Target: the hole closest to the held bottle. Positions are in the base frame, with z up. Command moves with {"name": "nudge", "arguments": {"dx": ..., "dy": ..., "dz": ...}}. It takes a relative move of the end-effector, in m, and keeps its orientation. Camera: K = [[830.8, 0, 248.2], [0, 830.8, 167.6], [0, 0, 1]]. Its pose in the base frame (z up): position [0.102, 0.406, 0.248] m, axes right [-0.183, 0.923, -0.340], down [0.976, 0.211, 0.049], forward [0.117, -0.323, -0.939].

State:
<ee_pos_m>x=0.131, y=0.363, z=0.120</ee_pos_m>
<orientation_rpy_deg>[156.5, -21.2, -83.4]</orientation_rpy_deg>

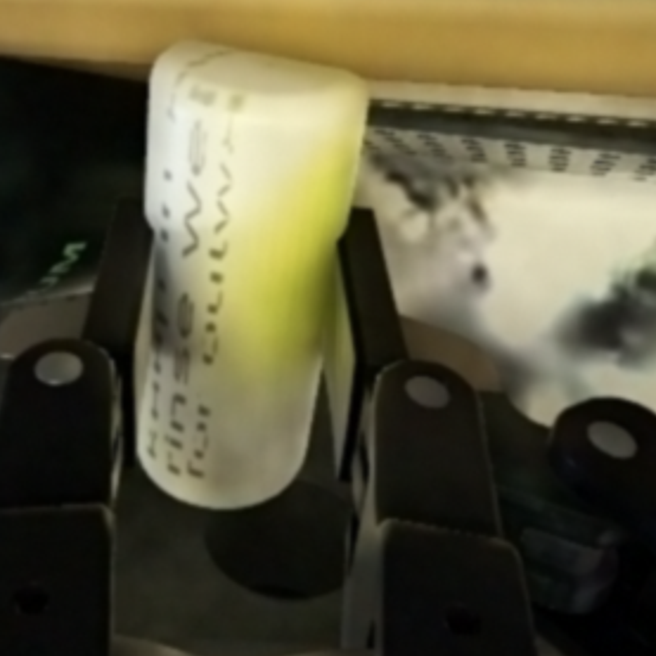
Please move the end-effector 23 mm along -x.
{"name": "nudge", "arguments": {"dx": -0.023, "dy": 0.000, "dz": 0.000}}

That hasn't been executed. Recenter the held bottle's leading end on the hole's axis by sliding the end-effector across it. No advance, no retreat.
{"name": "nudge", "arguments": {"dx": -0.002, "dy": 0.012, "dz": -0.007}}

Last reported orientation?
[156.5, -21.2, -83.4]
